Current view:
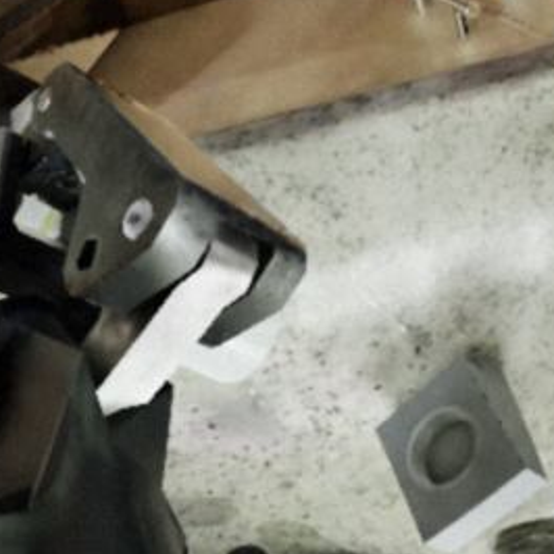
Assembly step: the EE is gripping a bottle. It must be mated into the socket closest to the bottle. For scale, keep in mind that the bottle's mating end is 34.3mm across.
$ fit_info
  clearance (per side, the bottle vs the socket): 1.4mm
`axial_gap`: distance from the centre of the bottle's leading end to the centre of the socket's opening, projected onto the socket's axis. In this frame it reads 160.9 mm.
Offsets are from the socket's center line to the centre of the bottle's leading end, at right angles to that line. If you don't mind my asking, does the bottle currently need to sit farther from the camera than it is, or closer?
farther
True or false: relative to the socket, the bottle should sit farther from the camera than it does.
True
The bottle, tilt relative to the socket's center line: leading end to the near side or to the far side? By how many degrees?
0 deg
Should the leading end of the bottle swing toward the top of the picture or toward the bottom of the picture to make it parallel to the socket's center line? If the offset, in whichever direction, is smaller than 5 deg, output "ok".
ok
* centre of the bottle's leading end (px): [244, 337]
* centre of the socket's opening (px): [442, 447]
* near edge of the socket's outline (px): [469, 462]
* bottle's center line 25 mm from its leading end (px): [190, 307]
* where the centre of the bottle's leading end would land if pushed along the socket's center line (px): [463, 459]
